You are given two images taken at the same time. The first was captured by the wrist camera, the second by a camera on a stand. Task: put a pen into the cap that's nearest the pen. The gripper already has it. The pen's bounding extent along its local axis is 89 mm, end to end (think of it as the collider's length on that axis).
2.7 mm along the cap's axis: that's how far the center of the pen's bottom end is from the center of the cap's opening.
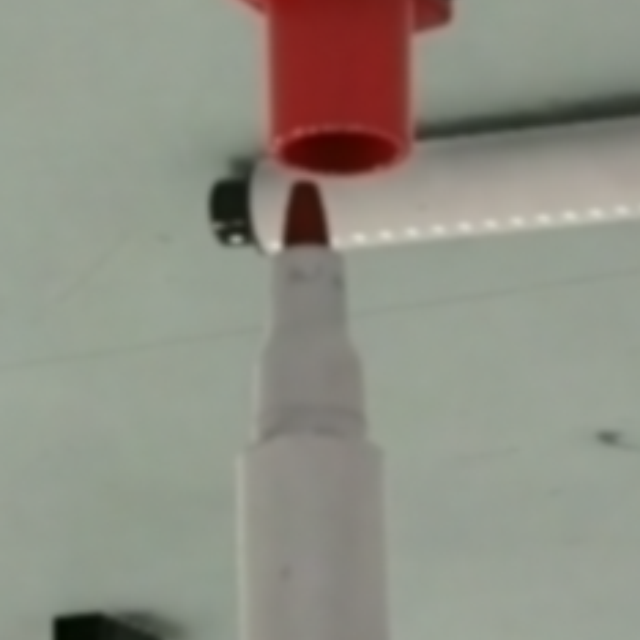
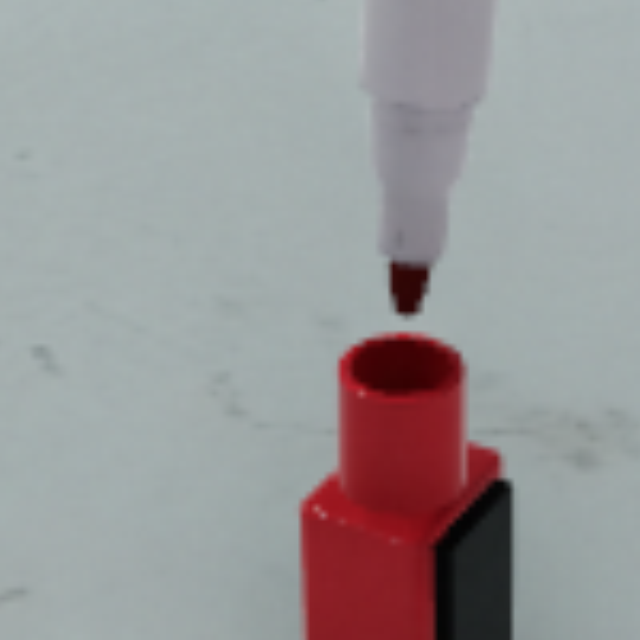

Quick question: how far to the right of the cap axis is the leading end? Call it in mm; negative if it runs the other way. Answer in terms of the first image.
-2.3

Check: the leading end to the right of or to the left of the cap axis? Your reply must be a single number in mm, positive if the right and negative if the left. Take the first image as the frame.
-2.3

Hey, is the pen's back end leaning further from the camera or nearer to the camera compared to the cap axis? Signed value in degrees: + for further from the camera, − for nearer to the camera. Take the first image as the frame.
-4.7

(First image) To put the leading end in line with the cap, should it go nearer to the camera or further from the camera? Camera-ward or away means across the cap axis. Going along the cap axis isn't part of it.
Further

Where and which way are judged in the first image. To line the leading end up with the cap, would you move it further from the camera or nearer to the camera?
Further

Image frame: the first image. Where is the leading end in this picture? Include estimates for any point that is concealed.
(304, 183)

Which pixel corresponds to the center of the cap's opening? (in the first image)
(340, 152)

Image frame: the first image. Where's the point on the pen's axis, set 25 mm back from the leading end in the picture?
(314, 564)

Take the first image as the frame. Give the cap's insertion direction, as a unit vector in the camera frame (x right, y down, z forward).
[-0.01, -0.99, 0.14]

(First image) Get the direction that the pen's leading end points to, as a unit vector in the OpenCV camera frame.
[-0.03, -0.97, 0.22]

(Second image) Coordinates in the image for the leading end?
(406, 313)

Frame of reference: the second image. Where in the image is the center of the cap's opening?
(401, 366)

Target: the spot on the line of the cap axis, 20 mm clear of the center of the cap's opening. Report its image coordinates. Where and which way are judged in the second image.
(397, 117)

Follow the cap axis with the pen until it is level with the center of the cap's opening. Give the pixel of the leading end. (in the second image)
(406, 344)

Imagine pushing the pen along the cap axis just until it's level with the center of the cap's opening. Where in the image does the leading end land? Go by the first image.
(303, 142)
